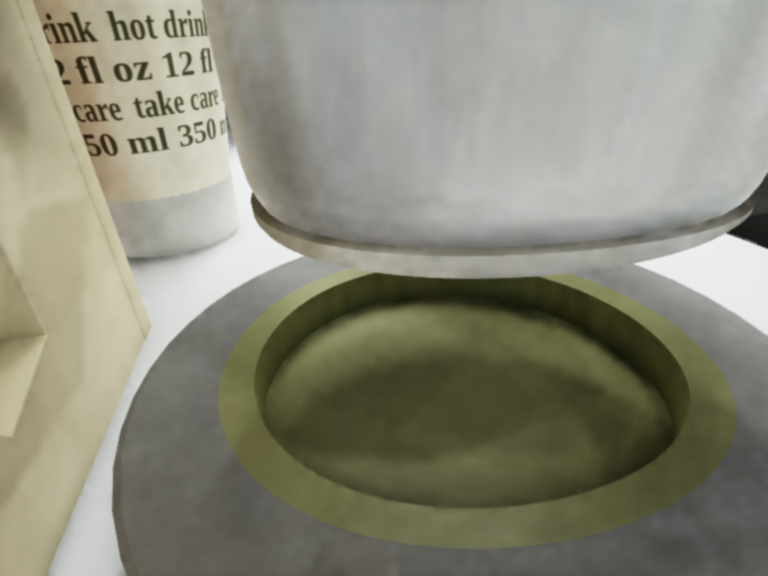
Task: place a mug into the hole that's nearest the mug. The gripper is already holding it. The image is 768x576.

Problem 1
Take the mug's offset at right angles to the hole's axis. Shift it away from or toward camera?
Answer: Toward
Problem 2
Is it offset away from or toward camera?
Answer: Away
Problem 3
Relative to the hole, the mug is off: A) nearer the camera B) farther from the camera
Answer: B
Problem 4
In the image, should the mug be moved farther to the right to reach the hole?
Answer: No
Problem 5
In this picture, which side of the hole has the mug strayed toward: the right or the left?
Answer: It has strayed toward the right.
